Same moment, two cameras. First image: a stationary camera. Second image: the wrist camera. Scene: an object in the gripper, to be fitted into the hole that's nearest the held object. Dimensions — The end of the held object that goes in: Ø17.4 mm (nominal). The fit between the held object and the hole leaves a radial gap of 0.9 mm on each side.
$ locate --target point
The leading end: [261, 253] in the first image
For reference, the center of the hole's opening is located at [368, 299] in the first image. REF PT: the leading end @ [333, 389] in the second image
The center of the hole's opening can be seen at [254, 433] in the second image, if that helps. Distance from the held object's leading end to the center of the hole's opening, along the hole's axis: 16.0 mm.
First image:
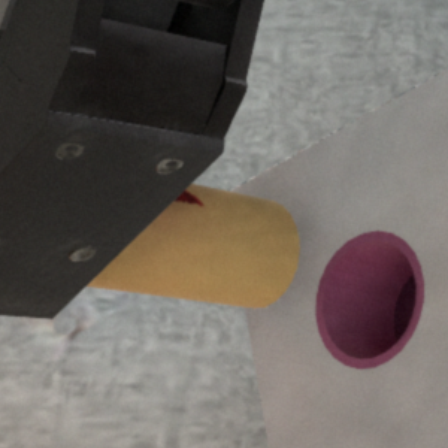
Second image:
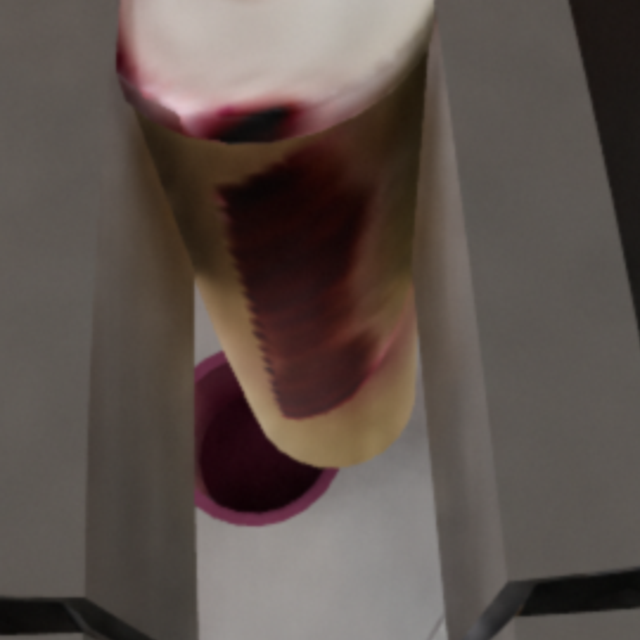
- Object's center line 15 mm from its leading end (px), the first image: [190, 242]
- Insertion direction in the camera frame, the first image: [0.68, 0.17, 0.71]
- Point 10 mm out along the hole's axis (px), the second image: [244, 417]
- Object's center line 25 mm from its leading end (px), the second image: [318, 305]
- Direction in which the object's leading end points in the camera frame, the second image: [0.01, 0.51, 0.86]
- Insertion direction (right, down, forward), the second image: [0.00, 0.45, 0.89]
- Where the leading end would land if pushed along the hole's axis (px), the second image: [338, 419]
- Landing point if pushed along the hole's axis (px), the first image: [328, 270]
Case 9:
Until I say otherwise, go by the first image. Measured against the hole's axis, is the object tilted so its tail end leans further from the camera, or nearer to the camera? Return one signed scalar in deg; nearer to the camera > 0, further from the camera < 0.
-1
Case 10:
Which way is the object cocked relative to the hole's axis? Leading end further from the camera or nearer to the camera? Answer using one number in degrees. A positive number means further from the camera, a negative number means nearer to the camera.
-1
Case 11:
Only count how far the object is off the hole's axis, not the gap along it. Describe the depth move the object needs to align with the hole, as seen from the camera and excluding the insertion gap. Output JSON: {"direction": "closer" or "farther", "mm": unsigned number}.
{"direction": "closer", "mm": 9.8}
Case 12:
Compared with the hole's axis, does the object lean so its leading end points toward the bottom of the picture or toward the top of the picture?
Up
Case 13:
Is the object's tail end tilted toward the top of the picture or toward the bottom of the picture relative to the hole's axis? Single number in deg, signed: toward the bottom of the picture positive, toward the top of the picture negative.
+3
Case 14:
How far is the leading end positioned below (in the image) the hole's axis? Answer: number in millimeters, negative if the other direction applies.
-3.0
